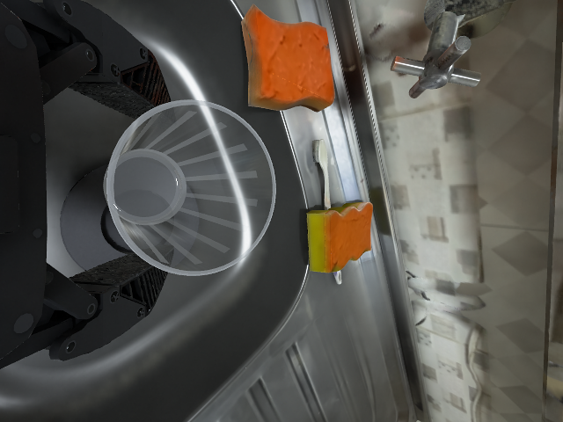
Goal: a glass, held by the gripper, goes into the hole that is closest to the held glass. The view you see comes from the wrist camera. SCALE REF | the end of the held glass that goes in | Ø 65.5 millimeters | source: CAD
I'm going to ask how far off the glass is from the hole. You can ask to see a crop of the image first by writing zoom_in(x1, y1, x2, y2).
zoom_in(90, 50, 320, 280)
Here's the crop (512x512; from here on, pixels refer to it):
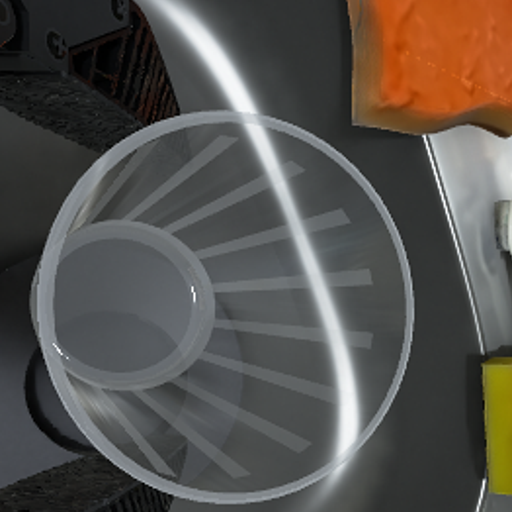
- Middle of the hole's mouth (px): (112, 384)
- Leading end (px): (123, 306)
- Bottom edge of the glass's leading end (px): (126, 381)
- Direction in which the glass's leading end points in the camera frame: [-0.65, -0.08, 0.76]
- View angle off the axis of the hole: 13°
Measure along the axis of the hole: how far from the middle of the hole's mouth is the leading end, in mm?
Can't tell exactly from nearly end-on: probably 27 to 58 mm. A look from the side would settle it.
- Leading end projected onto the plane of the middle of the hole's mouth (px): (104, 306)
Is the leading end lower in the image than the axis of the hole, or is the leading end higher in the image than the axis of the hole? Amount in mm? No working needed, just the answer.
Higher, 34.9 mm
